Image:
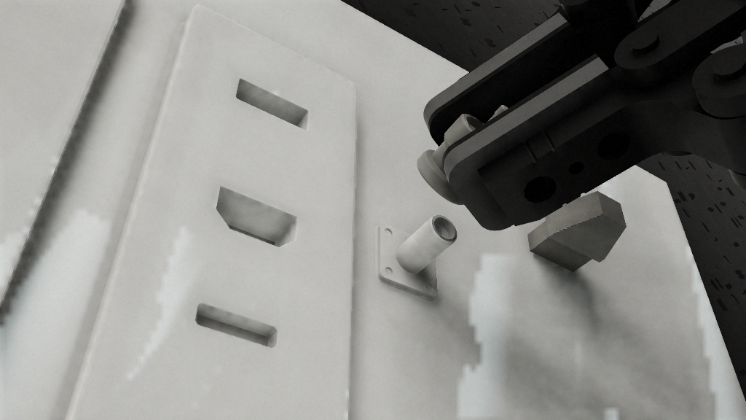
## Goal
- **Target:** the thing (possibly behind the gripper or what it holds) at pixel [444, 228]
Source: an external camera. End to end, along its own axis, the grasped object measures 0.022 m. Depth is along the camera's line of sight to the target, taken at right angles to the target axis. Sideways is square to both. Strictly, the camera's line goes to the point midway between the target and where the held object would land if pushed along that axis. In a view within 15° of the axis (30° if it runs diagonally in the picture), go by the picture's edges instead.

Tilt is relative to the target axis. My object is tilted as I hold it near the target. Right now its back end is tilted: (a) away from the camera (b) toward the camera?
a

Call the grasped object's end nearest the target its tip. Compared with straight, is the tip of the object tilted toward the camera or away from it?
The tip is tilted 15° toward the camera.

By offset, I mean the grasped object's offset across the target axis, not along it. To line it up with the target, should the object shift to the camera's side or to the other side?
the other side

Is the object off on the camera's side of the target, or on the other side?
the camera's side

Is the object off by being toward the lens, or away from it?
Toward the lens, 7 mm.

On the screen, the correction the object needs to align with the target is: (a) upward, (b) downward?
(b) downward

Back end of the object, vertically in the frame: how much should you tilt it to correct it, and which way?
3°, down

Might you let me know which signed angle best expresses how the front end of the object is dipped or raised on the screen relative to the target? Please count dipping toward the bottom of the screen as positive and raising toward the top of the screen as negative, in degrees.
+3°

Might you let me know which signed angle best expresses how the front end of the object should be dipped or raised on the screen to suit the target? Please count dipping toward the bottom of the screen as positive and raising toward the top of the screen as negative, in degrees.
-3°
